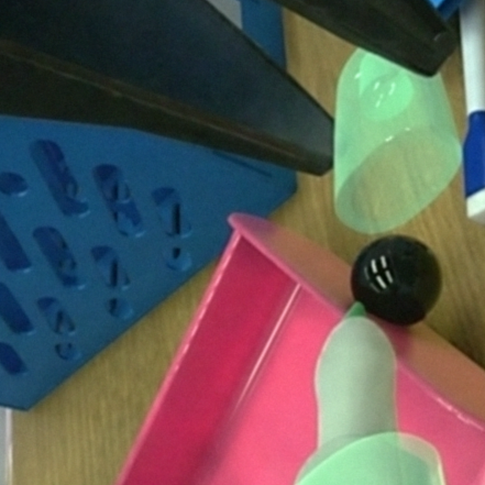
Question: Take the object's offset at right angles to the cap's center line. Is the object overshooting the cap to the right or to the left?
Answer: left
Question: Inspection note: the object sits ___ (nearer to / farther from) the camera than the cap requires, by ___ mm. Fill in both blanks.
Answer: Farther from, 7.1 mm
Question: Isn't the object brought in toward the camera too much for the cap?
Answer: No
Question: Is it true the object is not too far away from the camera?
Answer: No
